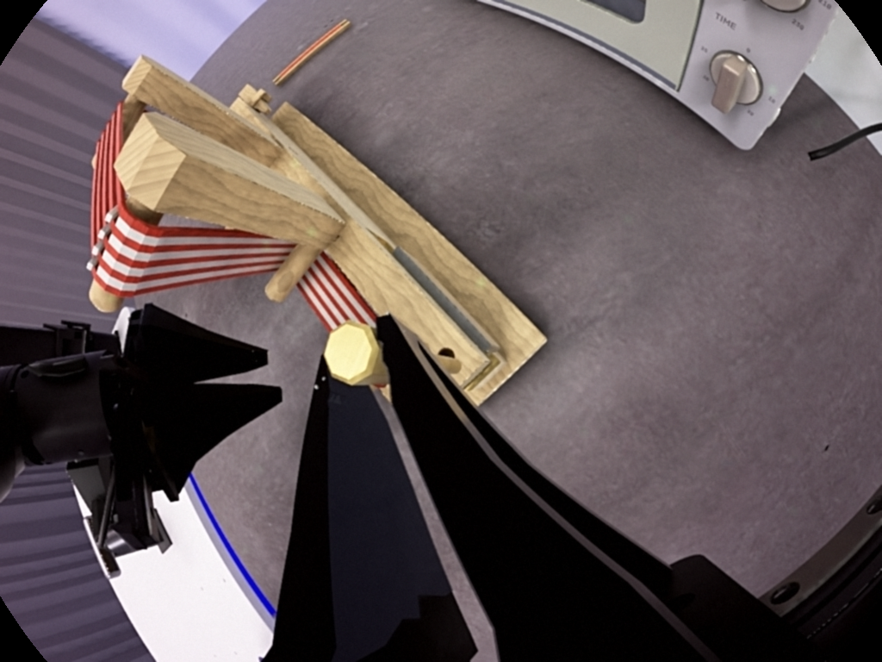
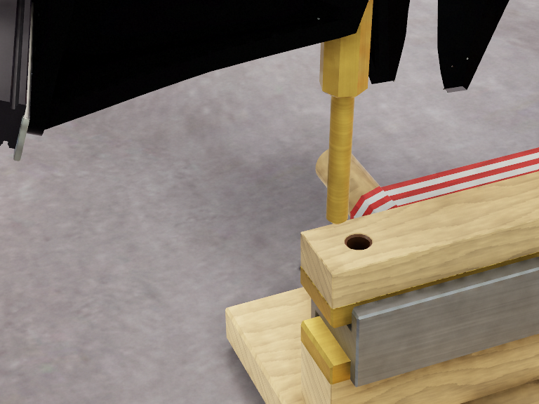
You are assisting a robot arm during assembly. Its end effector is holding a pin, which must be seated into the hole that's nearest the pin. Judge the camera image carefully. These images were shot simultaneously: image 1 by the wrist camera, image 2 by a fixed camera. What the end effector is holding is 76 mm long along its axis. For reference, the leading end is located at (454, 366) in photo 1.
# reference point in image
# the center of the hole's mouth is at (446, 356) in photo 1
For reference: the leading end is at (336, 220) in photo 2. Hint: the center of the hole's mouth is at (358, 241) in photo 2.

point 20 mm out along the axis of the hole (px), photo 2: (360, 181)
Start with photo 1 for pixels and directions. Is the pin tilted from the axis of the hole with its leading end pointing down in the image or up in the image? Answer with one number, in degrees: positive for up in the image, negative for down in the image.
-2
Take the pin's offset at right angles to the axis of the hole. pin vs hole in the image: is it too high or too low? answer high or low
low
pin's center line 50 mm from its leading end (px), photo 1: (402, 359)
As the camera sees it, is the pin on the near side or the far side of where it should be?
the near side
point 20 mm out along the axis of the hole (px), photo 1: (429, 355)
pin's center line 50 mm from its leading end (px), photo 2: (344, 60)
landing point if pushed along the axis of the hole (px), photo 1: (462, 366)
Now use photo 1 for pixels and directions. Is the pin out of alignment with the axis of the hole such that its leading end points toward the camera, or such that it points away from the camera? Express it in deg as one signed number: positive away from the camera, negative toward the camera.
1
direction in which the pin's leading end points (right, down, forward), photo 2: [-0.01, 0.80, 0.59]
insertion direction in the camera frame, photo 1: [0.32, 0.09, 0.94]
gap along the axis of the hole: 10.8 mm
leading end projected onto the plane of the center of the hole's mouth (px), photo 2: (336, 252)
